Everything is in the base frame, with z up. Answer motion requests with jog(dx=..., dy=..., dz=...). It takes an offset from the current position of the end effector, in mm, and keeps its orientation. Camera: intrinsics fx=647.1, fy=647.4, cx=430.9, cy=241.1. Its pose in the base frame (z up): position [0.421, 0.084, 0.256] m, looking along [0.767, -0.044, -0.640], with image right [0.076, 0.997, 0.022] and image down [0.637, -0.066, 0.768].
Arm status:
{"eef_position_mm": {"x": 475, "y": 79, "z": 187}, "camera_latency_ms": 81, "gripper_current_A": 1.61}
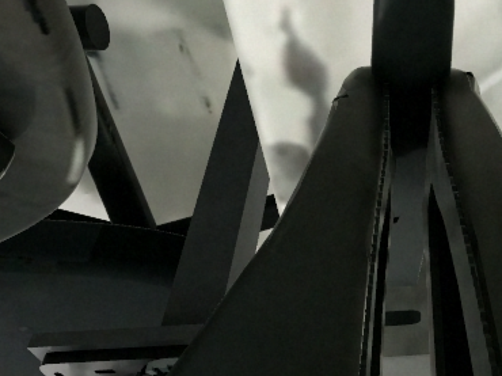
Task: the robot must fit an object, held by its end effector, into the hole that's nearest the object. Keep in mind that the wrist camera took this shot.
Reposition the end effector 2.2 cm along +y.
jog(dx=0, dy=22, dz=0)
